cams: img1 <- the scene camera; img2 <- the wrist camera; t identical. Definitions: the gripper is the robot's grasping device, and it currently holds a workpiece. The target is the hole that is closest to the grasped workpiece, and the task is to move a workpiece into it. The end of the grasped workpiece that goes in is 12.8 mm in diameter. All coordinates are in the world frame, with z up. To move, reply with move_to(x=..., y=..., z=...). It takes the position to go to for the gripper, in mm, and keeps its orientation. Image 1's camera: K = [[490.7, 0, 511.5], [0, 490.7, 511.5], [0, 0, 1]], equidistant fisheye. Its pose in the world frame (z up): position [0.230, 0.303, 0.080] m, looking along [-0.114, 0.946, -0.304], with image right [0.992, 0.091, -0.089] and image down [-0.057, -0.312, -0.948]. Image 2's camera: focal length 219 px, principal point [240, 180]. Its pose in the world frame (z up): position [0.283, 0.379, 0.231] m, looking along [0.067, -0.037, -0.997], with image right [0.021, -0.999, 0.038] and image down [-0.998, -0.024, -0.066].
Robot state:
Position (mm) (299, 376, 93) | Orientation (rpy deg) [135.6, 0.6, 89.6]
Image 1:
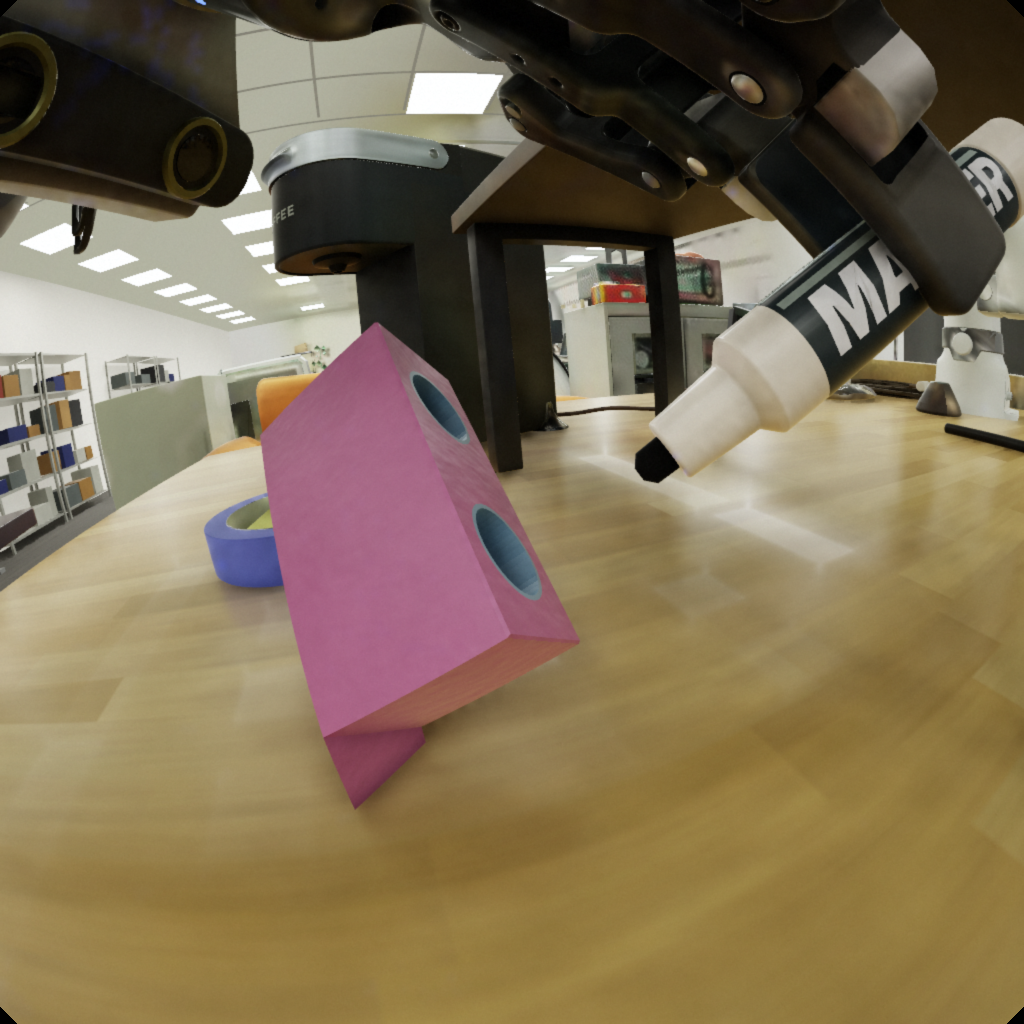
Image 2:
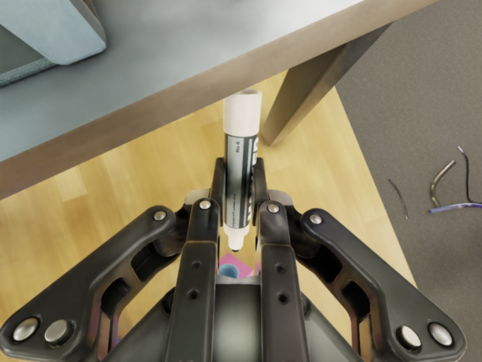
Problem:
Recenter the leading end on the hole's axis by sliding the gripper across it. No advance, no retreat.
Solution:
move_to(x=299, y=382, z=93)
